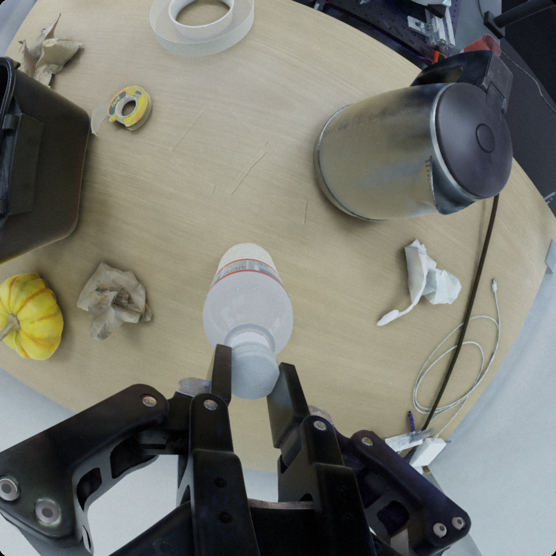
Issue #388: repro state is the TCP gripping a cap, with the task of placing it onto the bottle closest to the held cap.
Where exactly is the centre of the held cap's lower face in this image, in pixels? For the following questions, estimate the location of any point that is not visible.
(249, 366)

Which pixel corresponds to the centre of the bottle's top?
(249, 358)

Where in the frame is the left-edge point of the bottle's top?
(228, 359)

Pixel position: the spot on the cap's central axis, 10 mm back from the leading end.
(250, 376)

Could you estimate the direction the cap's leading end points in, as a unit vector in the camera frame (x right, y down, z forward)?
[-0.16, -0.19, 0.97]

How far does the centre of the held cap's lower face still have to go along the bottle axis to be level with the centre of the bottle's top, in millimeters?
7 mm

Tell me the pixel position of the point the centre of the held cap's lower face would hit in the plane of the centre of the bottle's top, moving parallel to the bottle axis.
(249, 358)

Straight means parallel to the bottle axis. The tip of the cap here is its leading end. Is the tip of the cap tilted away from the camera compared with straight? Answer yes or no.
yes

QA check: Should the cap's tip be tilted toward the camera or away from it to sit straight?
The tip should be tilted 5° toward the camera.

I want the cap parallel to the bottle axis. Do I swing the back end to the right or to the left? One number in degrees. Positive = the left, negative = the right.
2

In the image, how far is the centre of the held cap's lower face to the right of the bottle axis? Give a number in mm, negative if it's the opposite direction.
0

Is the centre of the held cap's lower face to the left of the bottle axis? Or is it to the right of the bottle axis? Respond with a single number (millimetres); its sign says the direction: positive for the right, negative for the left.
0

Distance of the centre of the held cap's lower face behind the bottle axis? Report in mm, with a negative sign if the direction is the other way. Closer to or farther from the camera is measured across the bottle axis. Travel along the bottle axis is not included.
0
